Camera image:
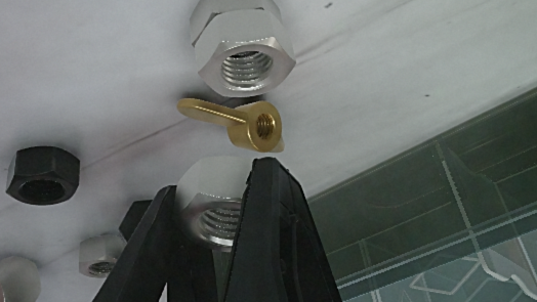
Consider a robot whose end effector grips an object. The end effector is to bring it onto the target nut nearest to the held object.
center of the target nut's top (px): [248, 72]
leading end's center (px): [231, 184]
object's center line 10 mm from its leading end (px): [228, 220]
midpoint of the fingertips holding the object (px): [227, 190]
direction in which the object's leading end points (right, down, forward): [0.06, -0.71, 0.70]
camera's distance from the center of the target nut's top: 16.0 cm
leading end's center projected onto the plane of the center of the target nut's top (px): [219, 89]
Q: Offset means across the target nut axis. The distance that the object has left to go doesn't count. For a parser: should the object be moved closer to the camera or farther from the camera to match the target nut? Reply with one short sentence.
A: It should be moved closer to the camera.
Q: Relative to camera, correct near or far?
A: Near
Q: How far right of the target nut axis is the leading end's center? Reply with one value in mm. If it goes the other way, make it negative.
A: -9
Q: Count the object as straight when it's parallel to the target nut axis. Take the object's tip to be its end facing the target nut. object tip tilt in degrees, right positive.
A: 10
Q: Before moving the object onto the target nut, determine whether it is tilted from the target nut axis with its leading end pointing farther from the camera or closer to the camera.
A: farther
